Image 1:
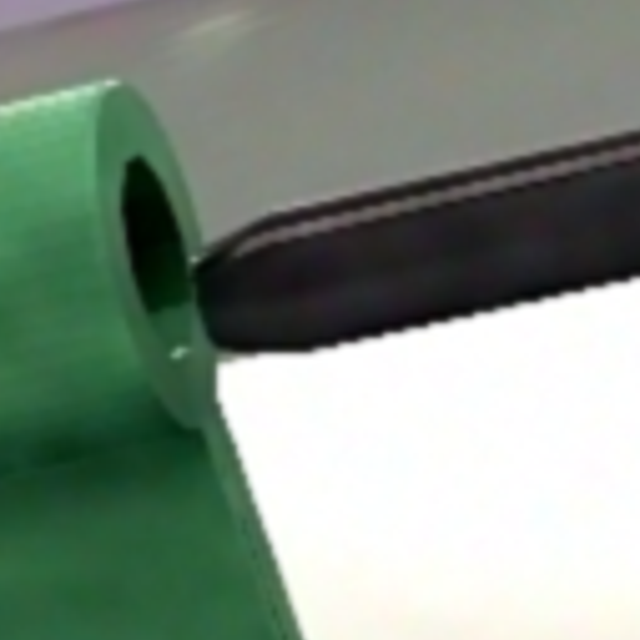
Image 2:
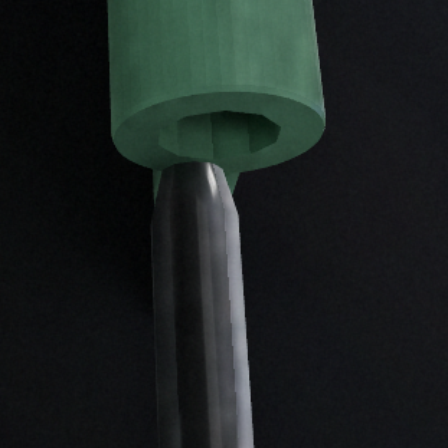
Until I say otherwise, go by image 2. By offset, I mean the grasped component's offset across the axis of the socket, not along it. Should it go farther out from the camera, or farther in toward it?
Farther in toward the camera, 1.9 mm.
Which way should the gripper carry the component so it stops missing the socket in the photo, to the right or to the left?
It should carry it to the right.
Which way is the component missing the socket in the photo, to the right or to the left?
It's missing it to the left.
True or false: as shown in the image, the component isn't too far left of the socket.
False
